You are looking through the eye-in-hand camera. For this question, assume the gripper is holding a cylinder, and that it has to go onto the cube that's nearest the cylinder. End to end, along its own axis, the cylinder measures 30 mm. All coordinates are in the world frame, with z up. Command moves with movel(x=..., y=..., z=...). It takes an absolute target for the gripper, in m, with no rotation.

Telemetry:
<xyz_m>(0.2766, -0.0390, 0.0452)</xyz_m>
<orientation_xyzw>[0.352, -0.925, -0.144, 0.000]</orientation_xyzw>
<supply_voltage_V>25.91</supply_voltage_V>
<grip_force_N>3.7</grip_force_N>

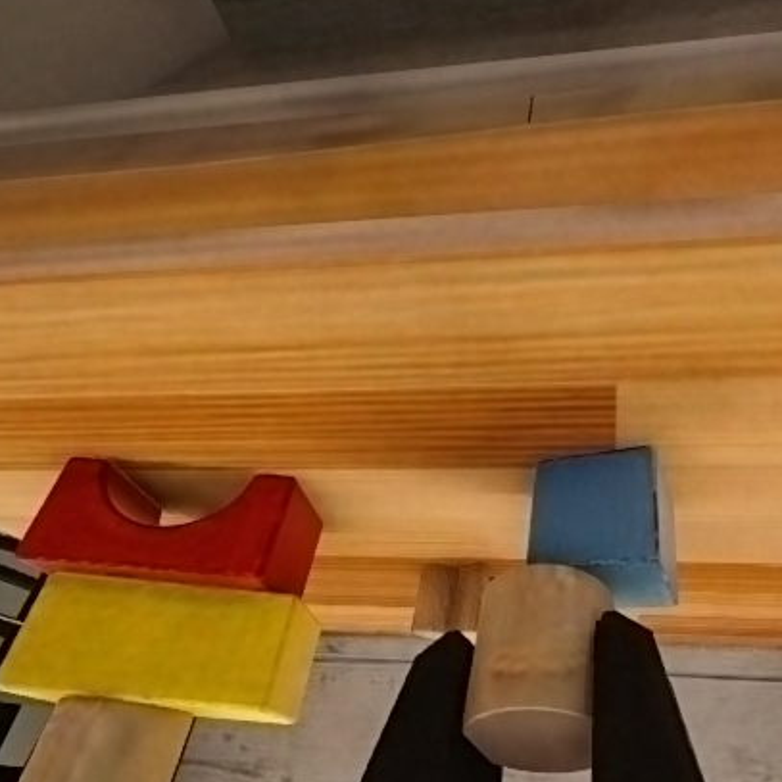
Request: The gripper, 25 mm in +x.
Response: movel(x=0.3016, y=-0.0390, z=0.0452)
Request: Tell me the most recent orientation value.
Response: [0.352, -0.925, -0.144, 0.000]
